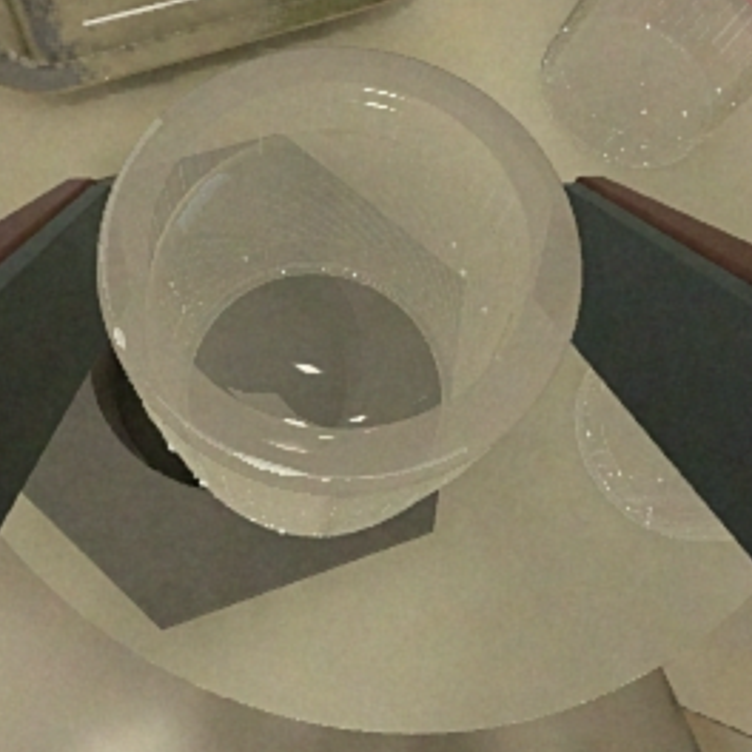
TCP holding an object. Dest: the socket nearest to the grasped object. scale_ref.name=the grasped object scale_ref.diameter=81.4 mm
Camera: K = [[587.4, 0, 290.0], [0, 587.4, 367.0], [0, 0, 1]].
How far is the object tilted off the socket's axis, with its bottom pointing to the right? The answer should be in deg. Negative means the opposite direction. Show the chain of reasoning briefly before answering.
Bottom at (314, 391)
50 mm back along its center line: (322, 337)
If it were straight, that would be at (337, 339)
The difference has a component of 14.4 px to the left
At about 4.76 px/mm, that's 14.4 / 4.76 = 3.0 mm
Its top leans asin(3.0 / 50) = 3° that way, so its bottom points to the right
Final answer: 3
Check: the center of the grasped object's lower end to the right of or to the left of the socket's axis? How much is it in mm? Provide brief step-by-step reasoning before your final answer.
Bottom at (314, 391), socket at (228, 351)
Gap along the axis ≈ 5.5 mm
Pushed straight in, it lands at (312, 395)
Its miss has a component of 83.8 px to the right
Scale that way ≈ 3.31 px/mm
Offset = 83.8 / 3.31 = 25.3 mm
Final answer: Right, 25.3 mm
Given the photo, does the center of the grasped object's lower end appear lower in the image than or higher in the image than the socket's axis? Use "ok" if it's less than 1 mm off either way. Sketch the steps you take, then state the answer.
Bottom at (314, 391), socket at (228, 351)
Gap along the axis ≈ 5.5 mm
Pushed straight in, it lands at (312, 395)
Its miss has a component of 42.7 px toward the bottom of the picture
Scale that way ≈ 3.21 px/mm
Offset = 42.7 / 3.21 = 13.3 mm
Final answer: Lower
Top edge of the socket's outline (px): (232, 228)
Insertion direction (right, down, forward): [-0.06, 0.26, 0.96]
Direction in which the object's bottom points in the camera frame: [0.00, 0.27, 0.96]
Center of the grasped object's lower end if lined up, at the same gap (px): (228, 346)
